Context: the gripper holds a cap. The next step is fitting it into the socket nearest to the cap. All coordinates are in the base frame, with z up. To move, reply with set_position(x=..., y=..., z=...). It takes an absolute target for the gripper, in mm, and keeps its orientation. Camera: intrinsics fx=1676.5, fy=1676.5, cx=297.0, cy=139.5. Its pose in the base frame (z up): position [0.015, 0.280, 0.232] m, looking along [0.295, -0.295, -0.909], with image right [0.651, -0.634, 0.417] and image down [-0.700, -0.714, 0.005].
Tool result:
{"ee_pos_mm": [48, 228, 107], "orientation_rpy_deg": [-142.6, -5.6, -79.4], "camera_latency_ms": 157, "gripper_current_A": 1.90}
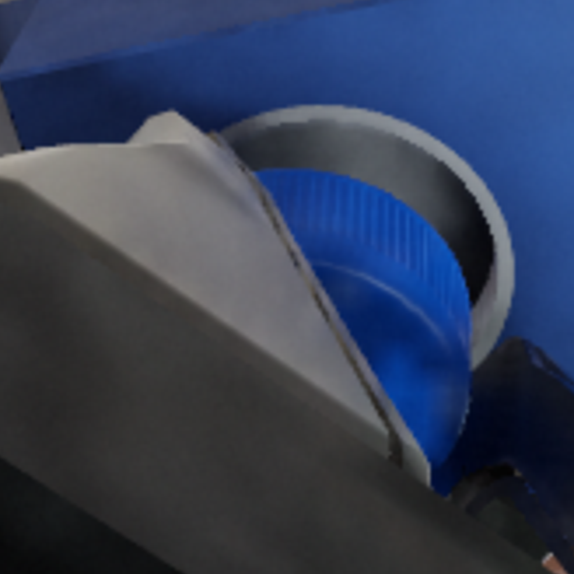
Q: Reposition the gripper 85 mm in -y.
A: set_position(x=48, y=143, z=107)
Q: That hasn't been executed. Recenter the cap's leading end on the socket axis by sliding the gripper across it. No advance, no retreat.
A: set_position(x=50, y=227, z=108)
